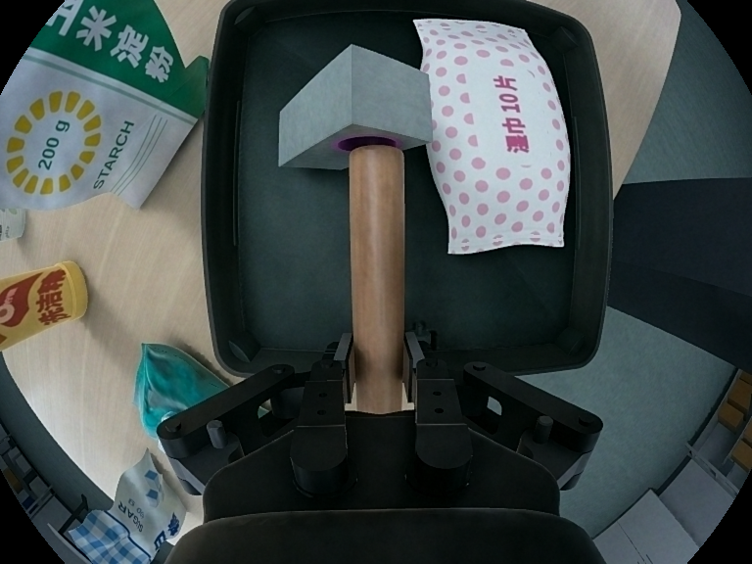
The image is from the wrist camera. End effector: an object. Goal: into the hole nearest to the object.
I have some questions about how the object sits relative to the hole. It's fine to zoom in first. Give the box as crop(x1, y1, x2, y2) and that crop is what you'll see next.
crop(240, 90, 490, 340)
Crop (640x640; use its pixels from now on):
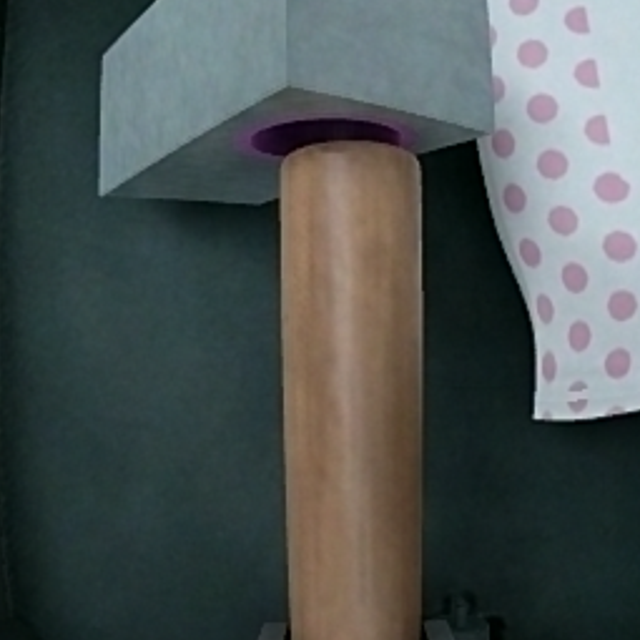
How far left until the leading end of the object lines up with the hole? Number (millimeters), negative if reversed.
4.2
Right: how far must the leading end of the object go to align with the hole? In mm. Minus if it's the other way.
-4.2
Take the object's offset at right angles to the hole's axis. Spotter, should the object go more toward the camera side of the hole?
Yes
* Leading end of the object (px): [350, 157]
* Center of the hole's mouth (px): [326, 140]
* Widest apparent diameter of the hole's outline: 153 px
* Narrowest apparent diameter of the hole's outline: 40 px
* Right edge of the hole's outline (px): [402, 139]
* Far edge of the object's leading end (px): [349, 173]
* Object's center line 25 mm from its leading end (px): [351, 290]
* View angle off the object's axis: 74°
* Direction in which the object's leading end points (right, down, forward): [-0.01, -0.98, -0.18]
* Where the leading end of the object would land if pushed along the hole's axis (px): [349, 144]
